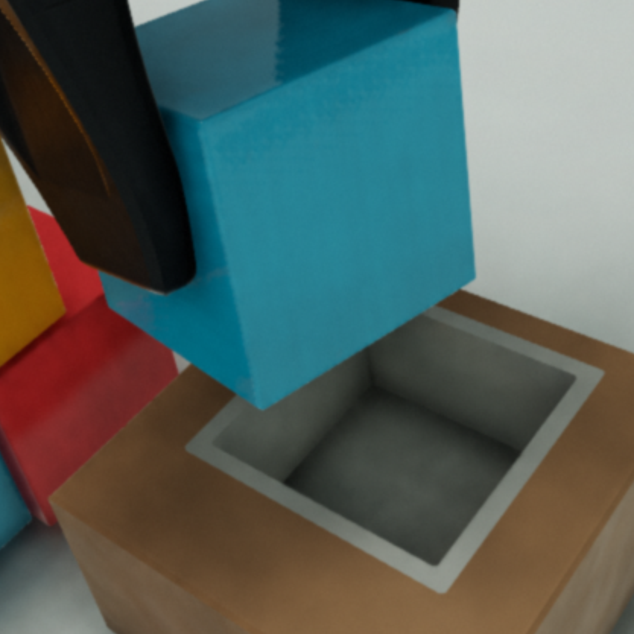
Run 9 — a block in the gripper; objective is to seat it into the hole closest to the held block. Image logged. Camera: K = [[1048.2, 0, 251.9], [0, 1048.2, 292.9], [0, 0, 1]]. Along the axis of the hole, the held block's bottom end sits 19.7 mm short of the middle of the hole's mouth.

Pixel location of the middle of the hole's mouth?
(393, 410)
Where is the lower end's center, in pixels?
(286, 294)
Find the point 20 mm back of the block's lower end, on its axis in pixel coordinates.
(263, 172)
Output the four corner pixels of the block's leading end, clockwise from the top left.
(107, 308), (303, 206), (478, 280), (262, 414)
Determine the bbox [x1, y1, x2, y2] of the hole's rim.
[209, 290, 578, 568]
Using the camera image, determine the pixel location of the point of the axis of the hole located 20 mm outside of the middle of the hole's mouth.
(383, 315)
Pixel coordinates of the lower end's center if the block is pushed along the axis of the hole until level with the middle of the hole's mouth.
(303, 386)
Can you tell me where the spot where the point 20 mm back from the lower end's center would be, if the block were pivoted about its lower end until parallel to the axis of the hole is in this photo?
(265, 185)
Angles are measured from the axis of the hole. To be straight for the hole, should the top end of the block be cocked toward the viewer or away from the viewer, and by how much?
Toward the viewer, 9.9°
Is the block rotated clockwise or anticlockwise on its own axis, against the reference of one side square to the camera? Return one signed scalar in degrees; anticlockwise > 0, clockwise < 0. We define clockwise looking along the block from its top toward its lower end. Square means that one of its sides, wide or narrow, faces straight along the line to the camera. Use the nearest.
33.2
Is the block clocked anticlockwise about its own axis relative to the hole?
no
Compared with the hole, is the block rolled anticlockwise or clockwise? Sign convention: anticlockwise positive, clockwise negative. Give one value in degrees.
-11.8
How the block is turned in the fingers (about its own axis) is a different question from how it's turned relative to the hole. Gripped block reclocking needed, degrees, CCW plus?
+2.2°
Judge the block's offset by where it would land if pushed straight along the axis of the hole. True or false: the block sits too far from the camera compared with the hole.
True
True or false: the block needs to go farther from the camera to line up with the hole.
False
